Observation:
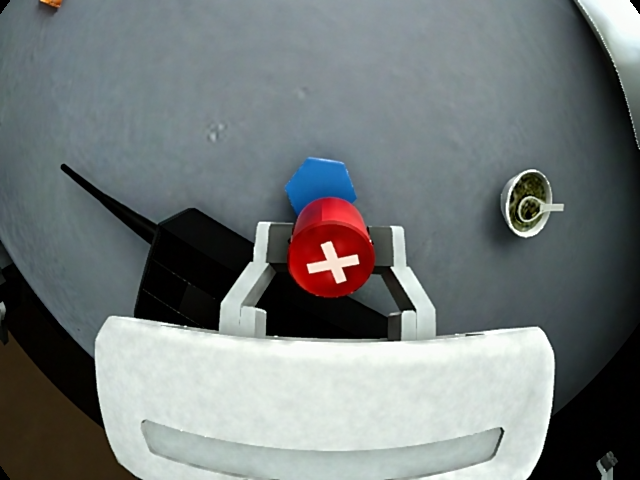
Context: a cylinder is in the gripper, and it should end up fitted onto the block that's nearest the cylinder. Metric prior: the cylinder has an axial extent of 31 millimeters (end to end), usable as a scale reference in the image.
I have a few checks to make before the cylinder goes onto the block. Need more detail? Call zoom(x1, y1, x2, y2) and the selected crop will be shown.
zoom(180, 90, 420, 330)
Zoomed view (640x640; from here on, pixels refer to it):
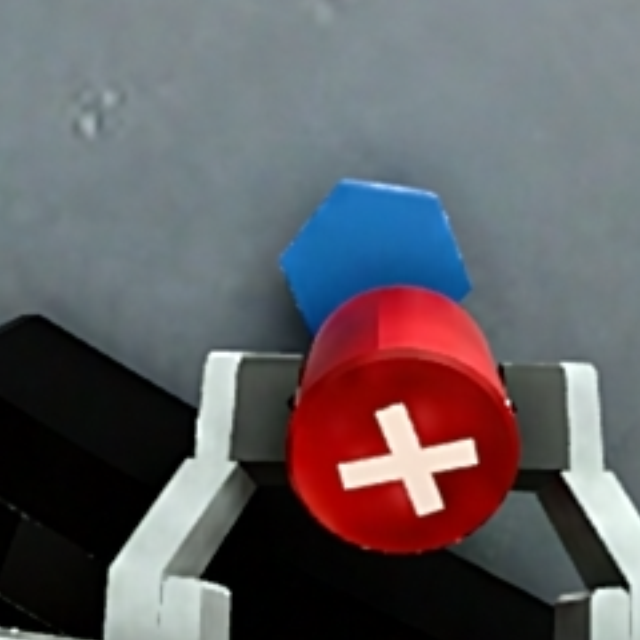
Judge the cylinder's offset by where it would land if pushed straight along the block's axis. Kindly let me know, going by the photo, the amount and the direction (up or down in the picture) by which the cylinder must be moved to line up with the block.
Up, 17 mm
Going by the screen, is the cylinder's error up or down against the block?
The error is down on the screen.
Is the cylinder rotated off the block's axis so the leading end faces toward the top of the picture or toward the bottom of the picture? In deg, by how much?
Up, 5.3 deg
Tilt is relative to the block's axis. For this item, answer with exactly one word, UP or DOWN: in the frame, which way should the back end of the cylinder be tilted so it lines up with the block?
UP
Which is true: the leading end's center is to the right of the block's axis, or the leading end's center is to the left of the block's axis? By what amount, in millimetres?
Right, 4 mm
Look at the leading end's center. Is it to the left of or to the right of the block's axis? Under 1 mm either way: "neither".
Right
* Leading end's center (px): (399, 373)
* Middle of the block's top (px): (376, 273)
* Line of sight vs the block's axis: 8.6 deg
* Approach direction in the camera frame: [0.00, -0.32, 0.95]
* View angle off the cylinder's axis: 21.8 deg
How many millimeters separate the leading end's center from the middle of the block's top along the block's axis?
Hard to tell when looking along the axis: roughly 0 to 5 mm. A side view would settle it.
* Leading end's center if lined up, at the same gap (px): (376, 276)
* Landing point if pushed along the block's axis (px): (399, 369)
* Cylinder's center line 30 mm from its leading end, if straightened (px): (407, 440)
